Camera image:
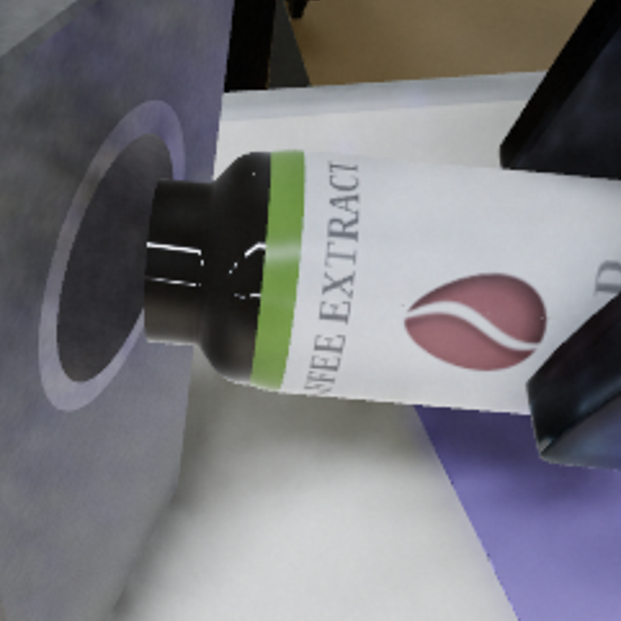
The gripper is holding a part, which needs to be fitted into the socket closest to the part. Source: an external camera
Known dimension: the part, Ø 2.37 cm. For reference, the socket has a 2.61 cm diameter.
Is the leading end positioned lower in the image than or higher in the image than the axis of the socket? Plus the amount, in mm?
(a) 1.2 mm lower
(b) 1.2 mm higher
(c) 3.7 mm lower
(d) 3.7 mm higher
b
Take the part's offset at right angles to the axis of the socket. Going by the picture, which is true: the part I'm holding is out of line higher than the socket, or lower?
higher
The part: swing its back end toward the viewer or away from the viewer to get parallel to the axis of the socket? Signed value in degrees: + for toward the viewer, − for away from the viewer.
11.2
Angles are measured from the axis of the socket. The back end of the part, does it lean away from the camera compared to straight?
Yes
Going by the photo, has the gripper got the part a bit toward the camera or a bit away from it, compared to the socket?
A bit toward the camera, 1.6 mm.
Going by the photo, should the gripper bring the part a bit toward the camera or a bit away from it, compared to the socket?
A bit away from the camera, 1.6 mm.
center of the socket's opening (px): (121, 262)
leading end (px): (154, 261)
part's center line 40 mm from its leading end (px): (552, 297)
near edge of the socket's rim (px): (72, 246)
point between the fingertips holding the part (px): (601, 307)
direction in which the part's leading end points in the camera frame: [-1.00, -0.09, -0.02]
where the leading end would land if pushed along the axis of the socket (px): (119, 249)
